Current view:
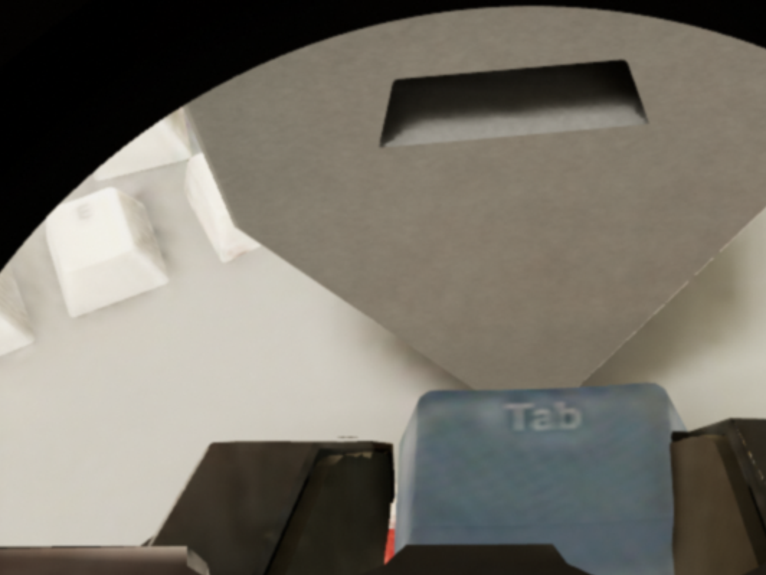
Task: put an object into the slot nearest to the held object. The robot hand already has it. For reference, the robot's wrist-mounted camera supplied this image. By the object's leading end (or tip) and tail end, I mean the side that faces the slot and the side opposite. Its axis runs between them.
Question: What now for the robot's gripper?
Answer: Tilt the object's tail end 3.3 degrees right and 9.8 degrees away from the camera, pivoting on its leading end. Shift the object 2.2 mm away from the camera. Then push it straight in.
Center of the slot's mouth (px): x=512, y=103
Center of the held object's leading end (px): x=542, y=405
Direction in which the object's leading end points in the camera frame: [-0.03, -0.82, 0.57]
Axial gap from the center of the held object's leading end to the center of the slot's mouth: 36.5 mm
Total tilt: 10.3 degrees
